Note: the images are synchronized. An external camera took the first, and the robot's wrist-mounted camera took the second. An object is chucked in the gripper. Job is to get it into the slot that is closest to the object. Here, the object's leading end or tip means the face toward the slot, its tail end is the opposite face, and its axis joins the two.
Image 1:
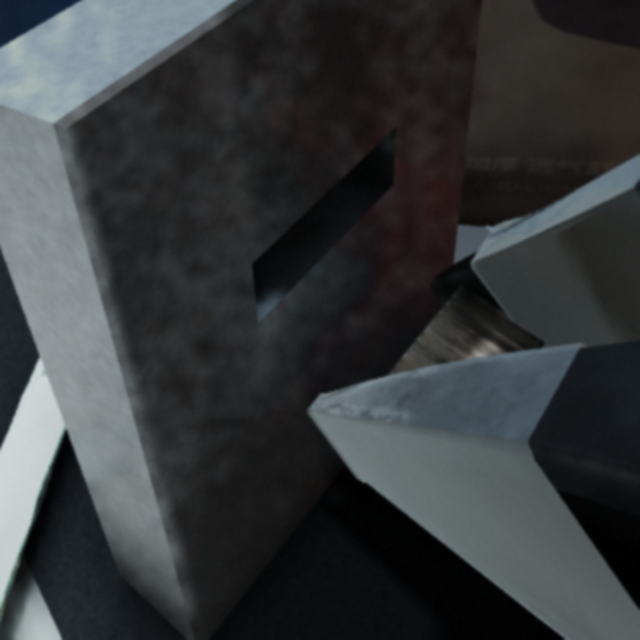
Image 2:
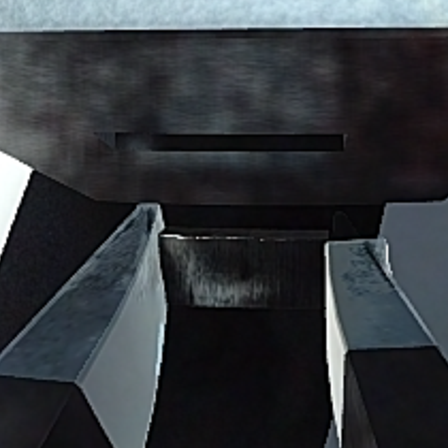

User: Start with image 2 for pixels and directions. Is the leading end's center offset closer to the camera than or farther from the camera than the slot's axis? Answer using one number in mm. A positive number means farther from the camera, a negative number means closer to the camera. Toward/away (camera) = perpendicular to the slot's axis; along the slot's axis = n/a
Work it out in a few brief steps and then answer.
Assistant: Image 2: leading end at (238, 232), slot at (221, 143)
Image 1: leading end at (400, 358), slot at (330, 220)
Let g be the gap along the axis, d the offset away from image 2's camera, and s the offset to the right in image 2
s ≈ 2.9 mm
In image 2 it looks 14.7 mm out along the axis: 0.97 g + 0.23 d = 14.7
In image 1 it looks 15.0 mm across the axis (down is positive): 0.8 d - 0.6 s = 15.0
Solving: g = 10.2 mm, d = 20.9 mm
So: 20.9
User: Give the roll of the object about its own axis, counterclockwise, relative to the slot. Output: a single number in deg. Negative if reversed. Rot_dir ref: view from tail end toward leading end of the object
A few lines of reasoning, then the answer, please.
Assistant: Across its leading end, its midline runs from (151, 229) to (329, 232)
Matched to the slot, that would run from (151, 229) to (328, 232)
So it's rolled about 1° counterclockwise
So: 1
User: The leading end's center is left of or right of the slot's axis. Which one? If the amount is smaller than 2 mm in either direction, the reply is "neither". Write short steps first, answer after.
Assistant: Leading end at (238, 232), slot at (221, 143)
Gap along the axis ≈ 10.2 mm
Pushed straight in, it lands at (239, 172)
Its miss has a component of 19.2 px right
Scale that way ≈ 6.53 px/mm
Offset = 19.2 / 6.53 = 2.9 mm
So: Right
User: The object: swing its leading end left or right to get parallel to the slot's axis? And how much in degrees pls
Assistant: Right, 2 deg
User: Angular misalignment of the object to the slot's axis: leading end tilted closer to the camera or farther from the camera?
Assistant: Closer
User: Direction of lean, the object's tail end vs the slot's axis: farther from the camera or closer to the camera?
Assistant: Farther
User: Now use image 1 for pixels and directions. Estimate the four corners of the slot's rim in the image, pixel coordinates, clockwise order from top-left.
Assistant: (251, 264), (395, 126), (393, 185), (258, 323)
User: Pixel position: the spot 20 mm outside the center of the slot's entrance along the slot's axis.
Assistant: (490, 278)
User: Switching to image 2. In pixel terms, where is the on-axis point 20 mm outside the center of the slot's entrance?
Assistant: (217, 289)
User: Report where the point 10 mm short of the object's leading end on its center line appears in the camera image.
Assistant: (240, 288)
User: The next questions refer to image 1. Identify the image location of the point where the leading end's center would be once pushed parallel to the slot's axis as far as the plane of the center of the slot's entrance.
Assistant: (333, 326)
